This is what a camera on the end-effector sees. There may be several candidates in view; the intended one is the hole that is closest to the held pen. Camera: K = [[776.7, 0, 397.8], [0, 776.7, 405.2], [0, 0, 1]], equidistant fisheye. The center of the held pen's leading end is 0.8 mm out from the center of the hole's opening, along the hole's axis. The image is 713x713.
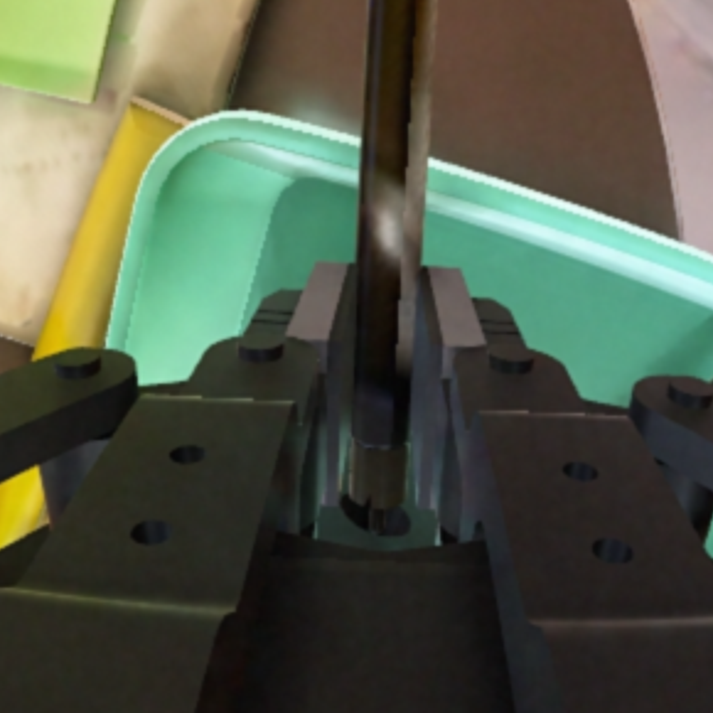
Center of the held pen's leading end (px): (376, 533)
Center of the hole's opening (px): (375, 513)
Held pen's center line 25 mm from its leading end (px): (382, 396)
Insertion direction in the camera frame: [-0.32, 0.85, 0.42]
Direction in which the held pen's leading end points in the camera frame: [-0.05, 0.93, 0.36]
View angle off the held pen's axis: 60 deg
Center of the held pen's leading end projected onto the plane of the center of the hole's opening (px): (374, 536)

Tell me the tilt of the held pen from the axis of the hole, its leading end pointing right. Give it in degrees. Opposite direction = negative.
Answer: +16

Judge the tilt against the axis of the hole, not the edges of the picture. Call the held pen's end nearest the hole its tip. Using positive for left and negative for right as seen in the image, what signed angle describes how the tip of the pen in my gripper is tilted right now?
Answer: -16°

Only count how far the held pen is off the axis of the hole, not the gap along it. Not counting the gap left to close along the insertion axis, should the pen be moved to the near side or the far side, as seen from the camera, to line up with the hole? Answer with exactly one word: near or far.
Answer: far

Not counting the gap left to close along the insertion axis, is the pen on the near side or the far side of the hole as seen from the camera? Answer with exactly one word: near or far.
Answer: near

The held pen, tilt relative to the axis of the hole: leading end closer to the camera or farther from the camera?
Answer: Closer

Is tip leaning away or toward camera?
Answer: toward
